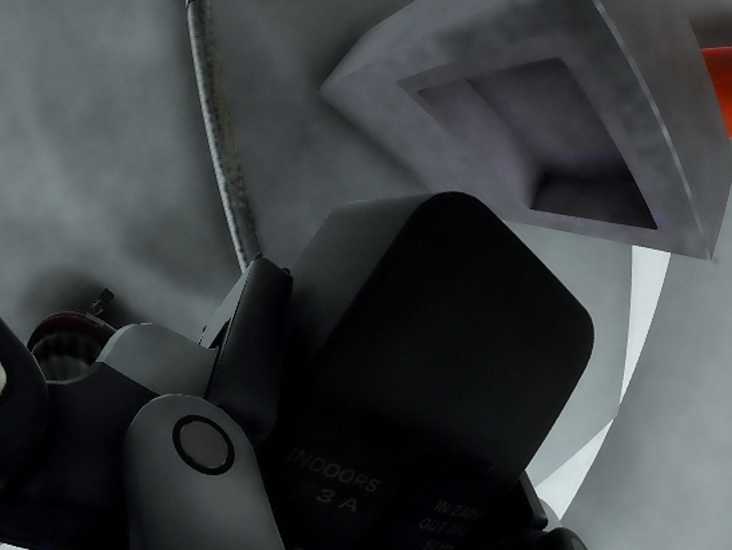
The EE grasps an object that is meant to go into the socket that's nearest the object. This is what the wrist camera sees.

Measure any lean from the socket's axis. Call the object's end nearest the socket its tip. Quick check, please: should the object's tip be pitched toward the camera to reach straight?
Yes

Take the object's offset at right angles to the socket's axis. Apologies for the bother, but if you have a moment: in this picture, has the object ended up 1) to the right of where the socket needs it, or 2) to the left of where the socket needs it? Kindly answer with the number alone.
2
